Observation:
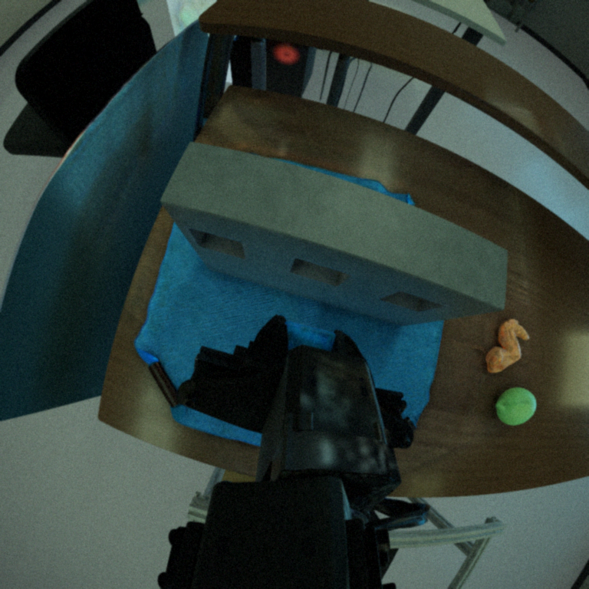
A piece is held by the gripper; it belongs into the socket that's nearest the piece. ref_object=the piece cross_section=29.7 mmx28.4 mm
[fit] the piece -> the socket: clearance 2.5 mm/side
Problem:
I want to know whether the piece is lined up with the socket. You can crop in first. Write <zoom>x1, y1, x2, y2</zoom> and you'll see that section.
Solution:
<zoom>280, 230, 430, 380</zoom>
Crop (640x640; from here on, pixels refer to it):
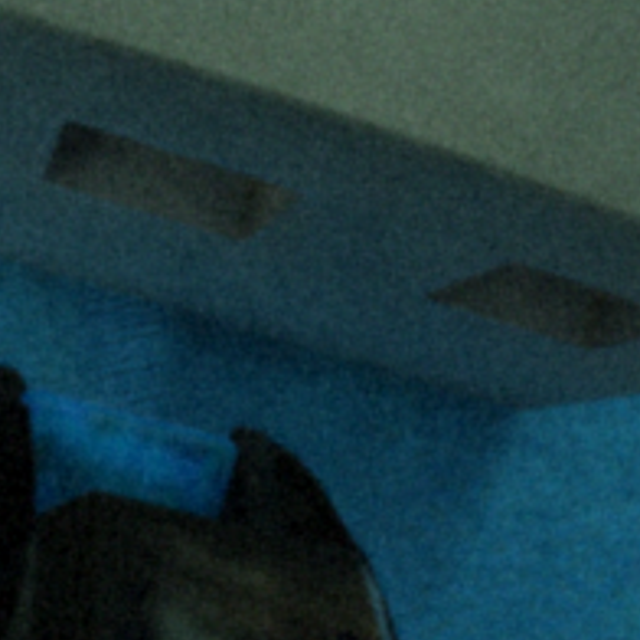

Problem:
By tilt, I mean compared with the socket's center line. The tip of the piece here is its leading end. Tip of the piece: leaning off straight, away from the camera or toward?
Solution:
Toward

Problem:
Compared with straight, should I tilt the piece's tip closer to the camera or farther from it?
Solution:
Farther from the camera.

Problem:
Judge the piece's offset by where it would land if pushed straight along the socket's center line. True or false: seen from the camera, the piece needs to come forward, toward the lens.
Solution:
False

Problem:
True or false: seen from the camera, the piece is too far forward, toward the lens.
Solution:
True

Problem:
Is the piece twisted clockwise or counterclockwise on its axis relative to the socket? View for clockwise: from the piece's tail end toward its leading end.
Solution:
Clockwise

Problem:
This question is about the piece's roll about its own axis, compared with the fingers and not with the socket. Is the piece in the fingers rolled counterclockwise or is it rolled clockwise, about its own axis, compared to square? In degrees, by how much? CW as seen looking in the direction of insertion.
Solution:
Clockwise, 1°

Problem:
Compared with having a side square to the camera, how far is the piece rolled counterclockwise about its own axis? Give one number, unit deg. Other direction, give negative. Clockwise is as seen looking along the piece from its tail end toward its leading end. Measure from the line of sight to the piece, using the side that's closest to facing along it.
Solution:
-10

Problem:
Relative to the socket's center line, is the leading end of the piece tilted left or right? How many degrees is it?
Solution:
0°
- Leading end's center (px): (115, 408)
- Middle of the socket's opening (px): (163, 186)
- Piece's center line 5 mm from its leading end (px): (106, 445)
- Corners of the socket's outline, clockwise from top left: (64, 118), (306, 193), (243, 242), (41, 181)
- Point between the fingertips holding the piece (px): (101, 458)
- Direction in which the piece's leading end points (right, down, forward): [0.26, -0.96, 0.08]
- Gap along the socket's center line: 33.1 mm
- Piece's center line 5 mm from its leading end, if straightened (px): (105, 445)
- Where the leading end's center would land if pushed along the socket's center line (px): (178, 174)
